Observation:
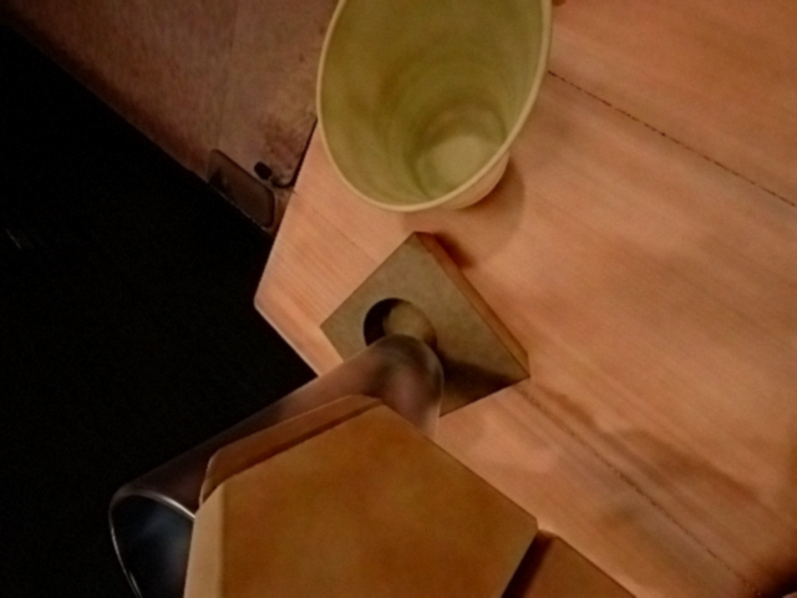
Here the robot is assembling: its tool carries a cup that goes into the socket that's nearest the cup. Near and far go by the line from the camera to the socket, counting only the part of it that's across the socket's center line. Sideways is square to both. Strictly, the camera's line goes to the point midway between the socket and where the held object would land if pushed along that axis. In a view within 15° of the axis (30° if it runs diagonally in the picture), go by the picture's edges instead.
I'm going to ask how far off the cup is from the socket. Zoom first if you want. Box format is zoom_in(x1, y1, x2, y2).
zoom_in(290, 240, 510, 460)
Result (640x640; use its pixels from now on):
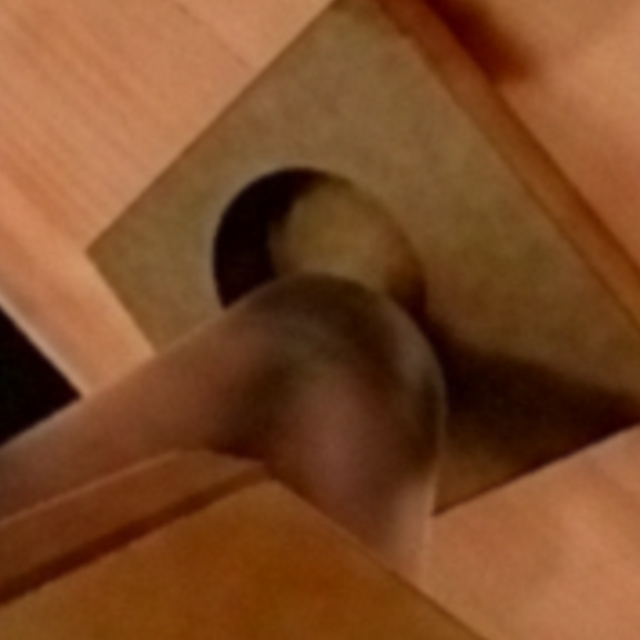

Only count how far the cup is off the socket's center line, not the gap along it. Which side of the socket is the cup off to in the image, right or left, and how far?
Right, 18 mm

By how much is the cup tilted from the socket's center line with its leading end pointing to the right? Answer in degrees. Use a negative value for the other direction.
-4

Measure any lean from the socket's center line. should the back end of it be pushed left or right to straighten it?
left
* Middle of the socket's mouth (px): (311, 283)
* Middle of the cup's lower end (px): (332, 377)
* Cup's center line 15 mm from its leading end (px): (306, 418)
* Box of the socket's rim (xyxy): [212, 168, 425, 392]
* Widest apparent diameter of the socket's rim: 239 px
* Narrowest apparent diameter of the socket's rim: 196 px
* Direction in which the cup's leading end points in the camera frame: [0.35, -0.23, 0.91]
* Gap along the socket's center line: 20 mm
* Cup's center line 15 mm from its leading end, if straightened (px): (300, 416)
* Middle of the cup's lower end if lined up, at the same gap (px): (271, 318)
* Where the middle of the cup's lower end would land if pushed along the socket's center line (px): (366, 336)
